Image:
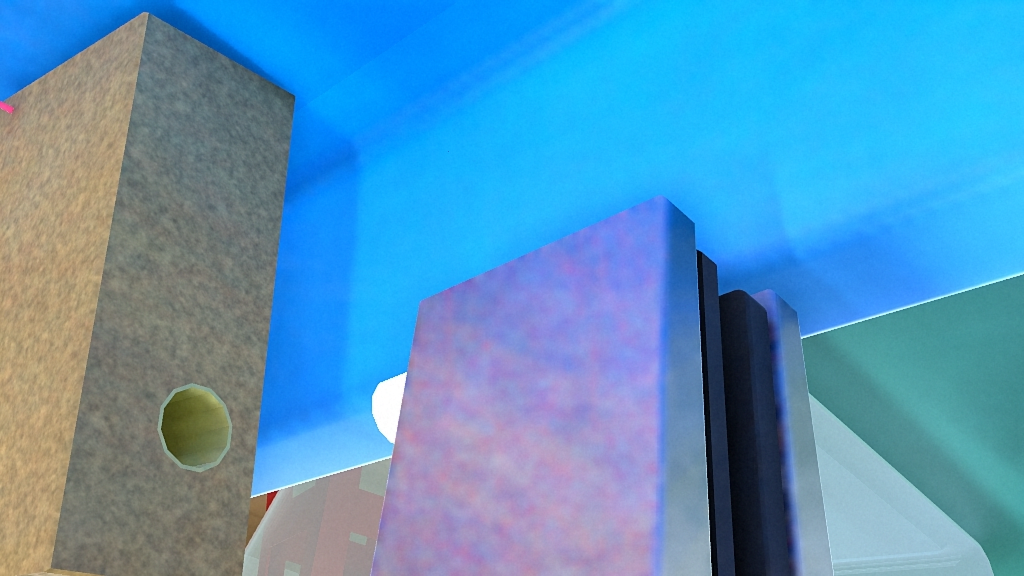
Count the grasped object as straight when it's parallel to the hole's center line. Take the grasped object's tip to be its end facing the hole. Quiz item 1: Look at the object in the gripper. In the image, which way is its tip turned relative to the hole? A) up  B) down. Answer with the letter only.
B
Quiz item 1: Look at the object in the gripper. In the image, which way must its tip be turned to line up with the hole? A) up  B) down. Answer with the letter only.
A
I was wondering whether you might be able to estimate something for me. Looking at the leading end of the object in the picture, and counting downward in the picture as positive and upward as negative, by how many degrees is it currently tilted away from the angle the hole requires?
+6°
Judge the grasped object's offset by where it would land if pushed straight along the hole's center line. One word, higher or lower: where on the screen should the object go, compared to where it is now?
higher
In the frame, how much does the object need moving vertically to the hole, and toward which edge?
2.9 mm, toward the top edge
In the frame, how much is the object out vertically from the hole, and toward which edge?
2.9 mm, toward the bottom edge
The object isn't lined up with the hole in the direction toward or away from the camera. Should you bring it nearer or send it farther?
Nearer
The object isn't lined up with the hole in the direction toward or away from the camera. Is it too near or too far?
Too far
